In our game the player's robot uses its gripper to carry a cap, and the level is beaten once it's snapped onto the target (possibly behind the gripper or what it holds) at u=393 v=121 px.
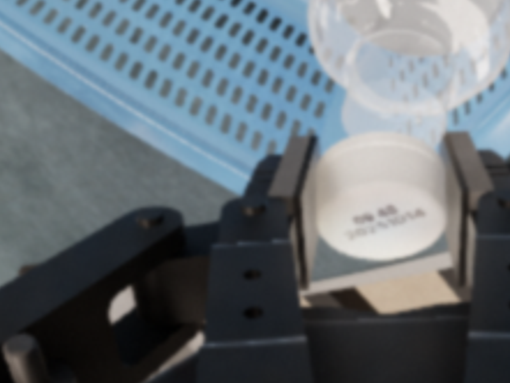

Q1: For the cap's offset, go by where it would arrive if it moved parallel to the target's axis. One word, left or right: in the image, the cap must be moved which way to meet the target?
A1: right

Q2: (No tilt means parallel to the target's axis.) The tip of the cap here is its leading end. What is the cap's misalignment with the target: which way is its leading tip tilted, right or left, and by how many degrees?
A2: Left, 10 degrees

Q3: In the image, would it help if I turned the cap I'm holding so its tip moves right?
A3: Yes

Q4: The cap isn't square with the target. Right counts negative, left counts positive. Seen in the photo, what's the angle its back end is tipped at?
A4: -10°

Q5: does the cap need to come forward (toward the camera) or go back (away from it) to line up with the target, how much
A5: forward, 11 mm
